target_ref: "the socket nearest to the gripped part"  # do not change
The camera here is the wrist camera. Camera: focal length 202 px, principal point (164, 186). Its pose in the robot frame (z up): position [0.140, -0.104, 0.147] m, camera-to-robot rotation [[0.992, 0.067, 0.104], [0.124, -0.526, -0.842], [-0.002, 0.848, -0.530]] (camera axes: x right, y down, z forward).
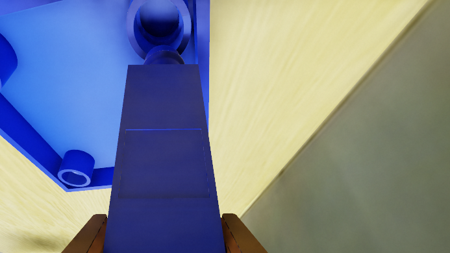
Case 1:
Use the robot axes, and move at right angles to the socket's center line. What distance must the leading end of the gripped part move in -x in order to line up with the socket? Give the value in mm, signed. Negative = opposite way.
4
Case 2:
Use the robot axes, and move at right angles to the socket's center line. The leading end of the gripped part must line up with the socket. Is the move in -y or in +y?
+y
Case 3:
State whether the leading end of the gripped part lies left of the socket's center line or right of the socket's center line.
Right
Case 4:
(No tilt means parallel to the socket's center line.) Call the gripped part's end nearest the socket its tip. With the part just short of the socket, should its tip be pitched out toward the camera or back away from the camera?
Back away from the camera
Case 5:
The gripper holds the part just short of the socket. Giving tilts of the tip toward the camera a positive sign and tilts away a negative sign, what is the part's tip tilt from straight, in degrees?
+4°
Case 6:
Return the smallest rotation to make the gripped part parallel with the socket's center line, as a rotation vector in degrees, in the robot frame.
[-4, -1, 0]
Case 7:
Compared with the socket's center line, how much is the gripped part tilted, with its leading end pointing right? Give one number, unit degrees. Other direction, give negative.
-1
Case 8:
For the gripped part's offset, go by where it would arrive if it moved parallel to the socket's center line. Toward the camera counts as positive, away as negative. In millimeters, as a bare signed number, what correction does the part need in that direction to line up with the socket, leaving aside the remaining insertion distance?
14
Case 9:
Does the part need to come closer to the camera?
Yes.
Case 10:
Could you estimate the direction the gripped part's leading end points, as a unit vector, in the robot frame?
[-0.02, 0.06, -1.00]
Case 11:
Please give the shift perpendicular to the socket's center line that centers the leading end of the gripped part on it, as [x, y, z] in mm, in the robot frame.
[-3.8, 14.1, 0.0]
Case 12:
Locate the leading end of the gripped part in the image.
(163, 64)
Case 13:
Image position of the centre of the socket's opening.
(158, 30)
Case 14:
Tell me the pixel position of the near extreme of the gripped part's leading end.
(163, 43)
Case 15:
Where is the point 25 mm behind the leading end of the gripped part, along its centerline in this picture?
(163, 95)
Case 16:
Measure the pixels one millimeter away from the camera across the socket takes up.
2.4
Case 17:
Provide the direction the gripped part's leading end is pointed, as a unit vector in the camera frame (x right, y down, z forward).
[-0.01, -0.88, 0.47]
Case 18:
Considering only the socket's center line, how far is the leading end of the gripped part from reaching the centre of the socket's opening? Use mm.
3 mm
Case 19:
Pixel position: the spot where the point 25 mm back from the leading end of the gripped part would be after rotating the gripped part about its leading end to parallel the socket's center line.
(162, 92)
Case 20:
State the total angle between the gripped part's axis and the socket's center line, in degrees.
4
